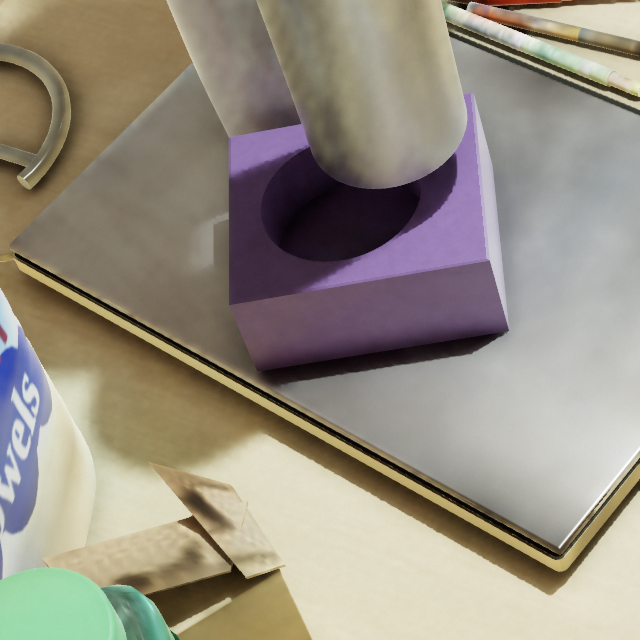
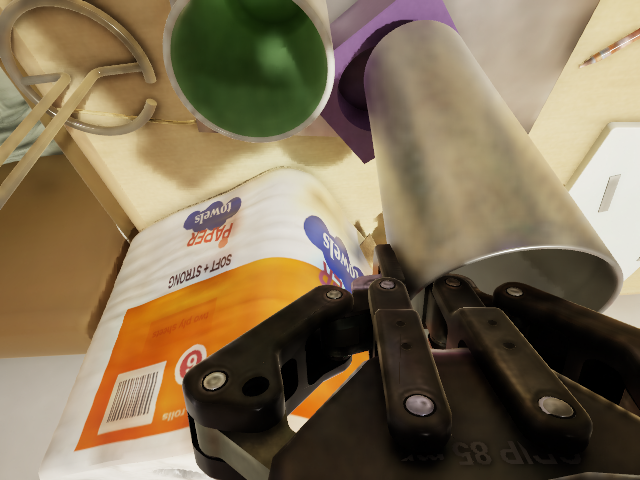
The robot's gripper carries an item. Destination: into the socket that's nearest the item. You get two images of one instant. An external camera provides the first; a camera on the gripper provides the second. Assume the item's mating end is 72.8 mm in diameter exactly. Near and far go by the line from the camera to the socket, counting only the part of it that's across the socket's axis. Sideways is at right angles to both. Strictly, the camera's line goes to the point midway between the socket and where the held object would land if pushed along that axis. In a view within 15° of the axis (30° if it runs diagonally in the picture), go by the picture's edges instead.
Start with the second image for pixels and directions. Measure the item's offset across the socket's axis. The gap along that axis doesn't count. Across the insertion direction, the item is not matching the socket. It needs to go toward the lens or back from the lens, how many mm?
Back from the lens, 18.7 mm.
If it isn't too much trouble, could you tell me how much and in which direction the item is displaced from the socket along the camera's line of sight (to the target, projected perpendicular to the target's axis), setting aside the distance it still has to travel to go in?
18.7 mm toward the camera
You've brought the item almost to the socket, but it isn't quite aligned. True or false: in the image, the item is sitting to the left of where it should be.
False
